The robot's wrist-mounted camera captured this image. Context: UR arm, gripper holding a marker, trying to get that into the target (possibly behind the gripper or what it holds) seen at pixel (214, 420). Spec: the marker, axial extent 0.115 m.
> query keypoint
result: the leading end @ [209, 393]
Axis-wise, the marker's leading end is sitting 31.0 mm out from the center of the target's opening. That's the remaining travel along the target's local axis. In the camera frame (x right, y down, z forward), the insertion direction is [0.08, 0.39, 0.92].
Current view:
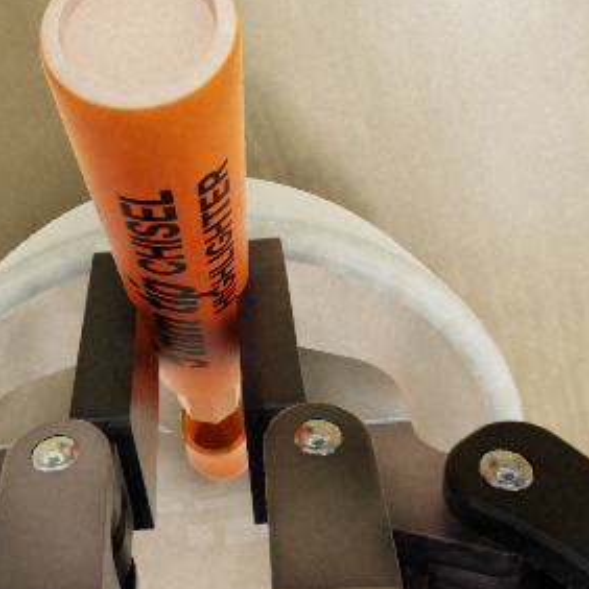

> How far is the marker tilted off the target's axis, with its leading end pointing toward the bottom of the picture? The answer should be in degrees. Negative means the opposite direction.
0

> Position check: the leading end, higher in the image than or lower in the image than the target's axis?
Lower

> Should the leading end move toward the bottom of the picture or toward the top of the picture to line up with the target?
Up

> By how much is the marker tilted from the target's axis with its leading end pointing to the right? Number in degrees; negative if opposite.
0

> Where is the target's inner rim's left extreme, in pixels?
[184, 421]

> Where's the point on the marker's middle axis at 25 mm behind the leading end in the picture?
[202, 356]

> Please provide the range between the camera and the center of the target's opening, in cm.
20.9 cm

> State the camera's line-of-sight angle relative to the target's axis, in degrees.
14

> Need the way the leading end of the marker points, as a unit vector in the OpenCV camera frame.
[0.07, 0.39, 0.92]

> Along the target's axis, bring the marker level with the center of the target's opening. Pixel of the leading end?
[217, 427]
